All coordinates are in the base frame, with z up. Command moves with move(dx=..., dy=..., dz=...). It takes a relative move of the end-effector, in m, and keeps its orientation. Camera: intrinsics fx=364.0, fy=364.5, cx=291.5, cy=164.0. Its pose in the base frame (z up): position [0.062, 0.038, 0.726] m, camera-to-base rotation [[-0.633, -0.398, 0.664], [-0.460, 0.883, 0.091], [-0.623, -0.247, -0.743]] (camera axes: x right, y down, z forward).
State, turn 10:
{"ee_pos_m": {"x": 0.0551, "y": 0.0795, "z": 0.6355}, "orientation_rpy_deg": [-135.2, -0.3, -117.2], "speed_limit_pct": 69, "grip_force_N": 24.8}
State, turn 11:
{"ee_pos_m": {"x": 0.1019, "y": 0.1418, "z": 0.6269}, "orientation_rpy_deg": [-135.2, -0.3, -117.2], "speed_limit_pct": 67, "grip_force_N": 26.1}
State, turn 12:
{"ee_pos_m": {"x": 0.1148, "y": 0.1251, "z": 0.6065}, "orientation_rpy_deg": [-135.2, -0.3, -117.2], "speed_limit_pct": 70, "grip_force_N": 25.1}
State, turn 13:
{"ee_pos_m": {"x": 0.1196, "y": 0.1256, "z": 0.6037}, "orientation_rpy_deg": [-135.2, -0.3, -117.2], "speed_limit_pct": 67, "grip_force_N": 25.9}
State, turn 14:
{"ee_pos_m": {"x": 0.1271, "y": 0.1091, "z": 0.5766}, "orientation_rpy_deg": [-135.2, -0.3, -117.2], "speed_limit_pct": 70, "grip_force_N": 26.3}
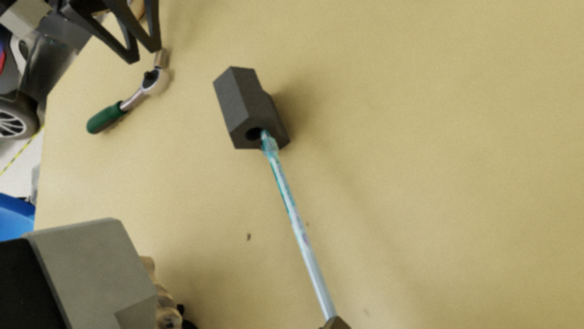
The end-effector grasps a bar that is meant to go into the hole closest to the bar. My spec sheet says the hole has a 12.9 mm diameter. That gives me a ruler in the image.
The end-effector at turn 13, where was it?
{"x": 0.1196, "y": 0.1256, "z": 0.6037}

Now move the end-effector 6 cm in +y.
move(dx=0.0000, dy=0.0600, dz=0.0000)

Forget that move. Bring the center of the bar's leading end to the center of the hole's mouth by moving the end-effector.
move(dx=0.0042, dy=0.0038, dz=0.0031)
